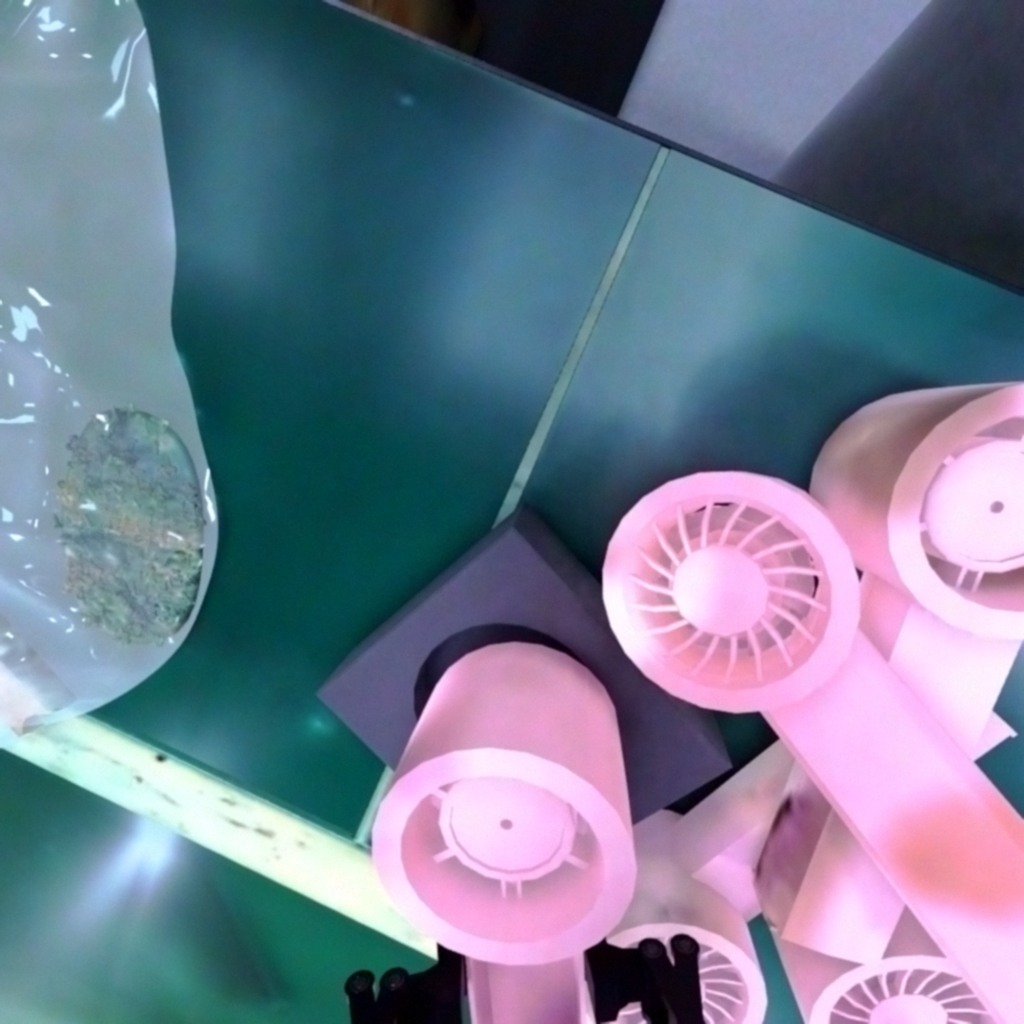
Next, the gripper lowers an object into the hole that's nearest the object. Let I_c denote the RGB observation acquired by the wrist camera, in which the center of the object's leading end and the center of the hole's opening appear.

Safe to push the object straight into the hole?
No. Move the object 6.0 mm left and 1.2 mm farther from the camera. Then guide it straight in.
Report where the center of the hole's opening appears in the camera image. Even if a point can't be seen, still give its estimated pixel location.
(506,710)
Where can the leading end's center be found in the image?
(521,728)
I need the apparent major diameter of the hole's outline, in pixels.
193
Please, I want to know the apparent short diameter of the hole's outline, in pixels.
164
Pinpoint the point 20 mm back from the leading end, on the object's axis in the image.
(514,774)
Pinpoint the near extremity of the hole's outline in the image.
(524,625)
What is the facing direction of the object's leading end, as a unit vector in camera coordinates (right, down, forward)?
[0.12, -0.25, 0.96]
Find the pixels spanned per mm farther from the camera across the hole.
2.6
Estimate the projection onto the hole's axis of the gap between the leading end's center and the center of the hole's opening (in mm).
8.4
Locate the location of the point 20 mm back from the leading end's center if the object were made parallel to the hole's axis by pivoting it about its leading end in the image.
(512,775)
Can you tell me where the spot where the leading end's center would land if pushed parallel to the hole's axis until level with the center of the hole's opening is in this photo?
(524,712)
